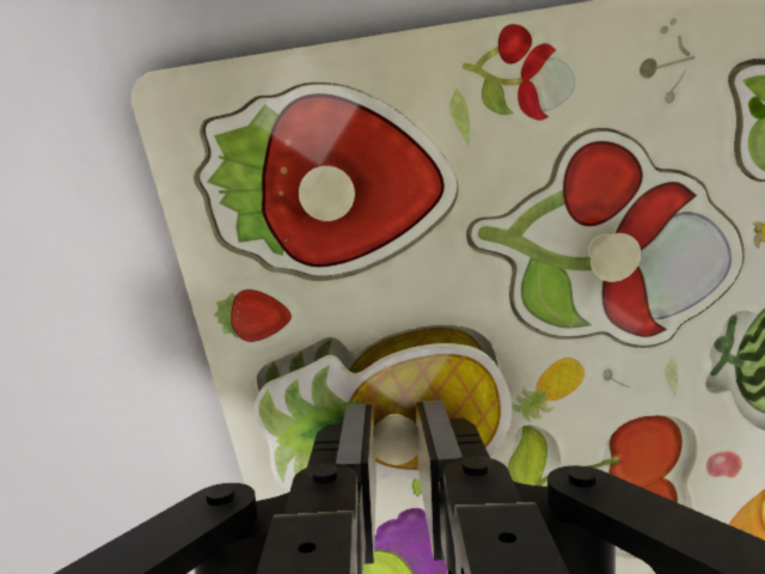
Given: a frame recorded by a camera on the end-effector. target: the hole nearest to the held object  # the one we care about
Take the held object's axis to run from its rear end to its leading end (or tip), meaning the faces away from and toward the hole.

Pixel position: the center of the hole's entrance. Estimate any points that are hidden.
(382, 394)
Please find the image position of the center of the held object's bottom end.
(385, 414)
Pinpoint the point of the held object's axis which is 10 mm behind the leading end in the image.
(386, 428)
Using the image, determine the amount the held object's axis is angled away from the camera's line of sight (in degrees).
22 deg
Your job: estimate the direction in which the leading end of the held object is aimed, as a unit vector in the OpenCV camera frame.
[-0.01, -0.17, 0.99]
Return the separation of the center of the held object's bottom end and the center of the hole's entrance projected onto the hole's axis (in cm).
0.97 cm
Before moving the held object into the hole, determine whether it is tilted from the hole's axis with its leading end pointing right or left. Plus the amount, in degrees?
Right, 2 deg
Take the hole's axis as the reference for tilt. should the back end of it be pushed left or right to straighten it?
right
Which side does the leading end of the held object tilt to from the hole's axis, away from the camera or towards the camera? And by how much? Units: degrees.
Away, 12 deg
